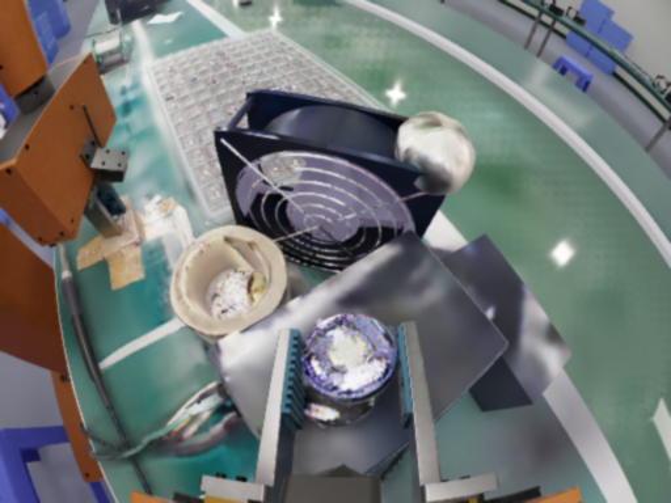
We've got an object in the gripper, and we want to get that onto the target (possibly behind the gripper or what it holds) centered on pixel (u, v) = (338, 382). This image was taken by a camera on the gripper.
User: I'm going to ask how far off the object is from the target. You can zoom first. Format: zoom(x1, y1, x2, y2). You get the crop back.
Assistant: zoom(270, 260, 450, 440)
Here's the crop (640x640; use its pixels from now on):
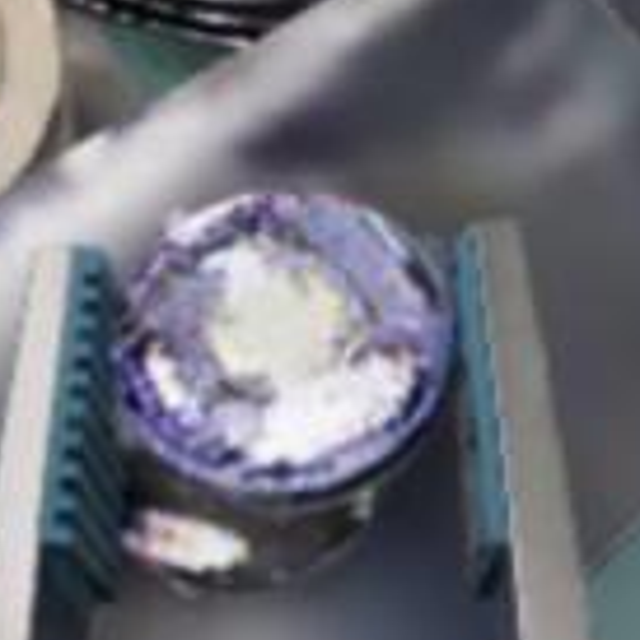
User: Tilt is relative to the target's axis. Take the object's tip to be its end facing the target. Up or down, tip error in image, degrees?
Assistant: Down 11°
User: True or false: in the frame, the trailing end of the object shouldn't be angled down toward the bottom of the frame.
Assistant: False
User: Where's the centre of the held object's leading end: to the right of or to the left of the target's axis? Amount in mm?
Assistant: right, 5.1 mm
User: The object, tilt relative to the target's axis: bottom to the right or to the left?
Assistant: right
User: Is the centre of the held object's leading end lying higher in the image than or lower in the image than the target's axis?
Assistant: higher
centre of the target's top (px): [243, 436]
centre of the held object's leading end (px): [285, 357]
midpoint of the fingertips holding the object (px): [280, 290]
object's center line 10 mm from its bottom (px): [279, 330]
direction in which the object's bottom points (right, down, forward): [0.12, 0.65, 0.75]
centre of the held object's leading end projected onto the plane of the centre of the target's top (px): [278, 367]
